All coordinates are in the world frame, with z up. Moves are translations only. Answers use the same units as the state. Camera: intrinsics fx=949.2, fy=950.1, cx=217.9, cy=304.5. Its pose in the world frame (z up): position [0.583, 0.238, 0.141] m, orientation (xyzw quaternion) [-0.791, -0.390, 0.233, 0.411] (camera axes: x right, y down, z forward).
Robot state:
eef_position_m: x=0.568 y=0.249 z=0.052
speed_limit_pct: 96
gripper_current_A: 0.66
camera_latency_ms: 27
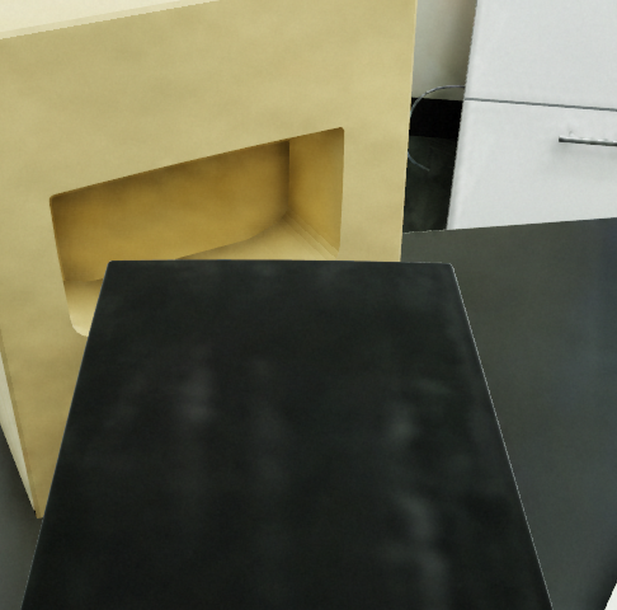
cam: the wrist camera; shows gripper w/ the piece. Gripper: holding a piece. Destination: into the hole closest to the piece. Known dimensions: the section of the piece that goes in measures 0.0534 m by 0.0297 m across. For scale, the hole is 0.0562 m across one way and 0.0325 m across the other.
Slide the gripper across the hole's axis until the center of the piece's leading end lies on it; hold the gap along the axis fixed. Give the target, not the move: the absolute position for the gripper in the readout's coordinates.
x=0.568 y=0.249 z=0.056

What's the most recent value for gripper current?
0.66 A
